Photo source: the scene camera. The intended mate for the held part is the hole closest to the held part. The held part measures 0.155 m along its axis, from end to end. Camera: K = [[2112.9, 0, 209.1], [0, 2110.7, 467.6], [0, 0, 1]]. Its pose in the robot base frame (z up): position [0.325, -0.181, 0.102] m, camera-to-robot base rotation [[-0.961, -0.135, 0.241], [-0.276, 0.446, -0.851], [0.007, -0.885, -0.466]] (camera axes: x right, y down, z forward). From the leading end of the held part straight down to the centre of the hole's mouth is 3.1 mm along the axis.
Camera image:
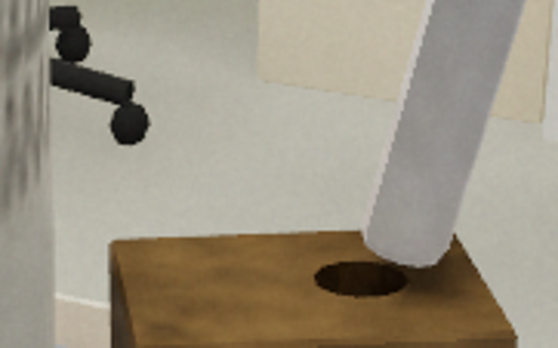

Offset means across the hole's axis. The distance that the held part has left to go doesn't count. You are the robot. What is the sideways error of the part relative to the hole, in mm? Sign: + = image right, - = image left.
+3.4 mm
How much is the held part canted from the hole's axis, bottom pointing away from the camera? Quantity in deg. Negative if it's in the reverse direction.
3
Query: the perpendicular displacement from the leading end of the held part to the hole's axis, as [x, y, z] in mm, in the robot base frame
[3.5, -0.1, 0.0]
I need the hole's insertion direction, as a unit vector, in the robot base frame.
[0.00, 0.00, -1.00]
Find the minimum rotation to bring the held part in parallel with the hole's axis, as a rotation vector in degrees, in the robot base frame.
[0, 13, 0]
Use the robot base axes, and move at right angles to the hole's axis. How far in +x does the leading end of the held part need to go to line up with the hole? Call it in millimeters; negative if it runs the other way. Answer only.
3.5
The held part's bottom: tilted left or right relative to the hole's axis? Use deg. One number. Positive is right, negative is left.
-13
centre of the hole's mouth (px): (360, 278)
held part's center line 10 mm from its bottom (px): (431, 150)
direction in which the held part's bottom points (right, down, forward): [-0.22, 0.83, 0.51]
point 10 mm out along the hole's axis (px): (365, 173)
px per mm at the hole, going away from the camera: 4.3
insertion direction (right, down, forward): [-0.01, 0.88, 0.47]
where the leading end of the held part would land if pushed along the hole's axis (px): (398, 283)
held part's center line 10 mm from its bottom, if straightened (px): (406, 144)
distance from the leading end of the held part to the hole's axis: 3.5 mm
